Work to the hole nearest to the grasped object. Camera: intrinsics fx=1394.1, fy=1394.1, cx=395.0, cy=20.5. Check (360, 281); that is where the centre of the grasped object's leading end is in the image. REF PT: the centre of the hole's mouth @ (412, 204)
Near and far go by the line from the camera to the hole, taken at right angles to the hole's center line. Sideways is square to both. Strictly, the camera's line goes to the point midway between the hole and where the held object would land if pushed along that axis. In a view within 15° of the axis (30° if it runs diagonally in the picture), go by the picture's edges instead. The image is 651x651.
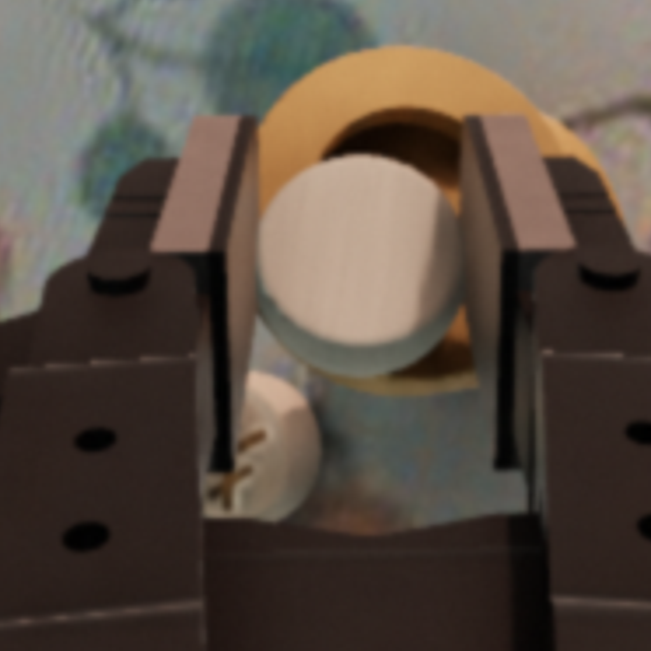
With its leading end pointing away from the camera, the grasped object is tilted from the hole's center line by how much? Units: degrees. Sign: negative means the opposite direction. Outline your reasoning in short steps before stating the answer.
Leading end at (360, 281)
10 mm back along its center line: (360, 246)
If it were straight, that would be at (372, 259)
The difference has a component of 5.5 px away from the camera
At about 8.85 px/mm, that's 5.5 / 8.85 = 0.6 mm
Its rear end leans asin(0.6 / 10) = 3° that way, so its leading end points toward the camera
Final answer: -3

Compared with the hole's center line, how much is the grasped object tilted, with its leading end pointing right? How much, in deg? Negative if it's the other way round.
11

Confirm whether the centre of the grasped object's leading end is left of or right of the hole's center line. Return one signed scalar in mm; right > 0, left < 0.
-0.8

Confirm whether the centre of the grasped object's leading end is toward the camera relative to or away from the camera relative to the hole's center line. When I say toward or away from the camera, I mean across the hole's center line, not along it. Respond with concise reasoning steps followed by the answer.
Leading end at (360, 281), hole at (412, 204)
Gap along the axis ≈ 4.5 mm
Pushed straight in, it lands at (355, 290)
Its miss has a component of 102.9 px toward the camera
Scale that way ≈ 8.0 px/mm
Offset = 102.9 / 8.0 = 12.9 mm
Final answer: toward

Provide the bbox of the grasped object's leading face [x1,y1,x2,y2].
[259, 190, 461, 380]

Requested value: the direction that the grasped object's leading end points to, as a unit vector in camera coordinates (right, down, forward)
[-0.02, 0.54, 0.84]

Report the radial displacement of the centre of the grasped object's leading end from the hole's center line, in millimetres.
12.9 mm
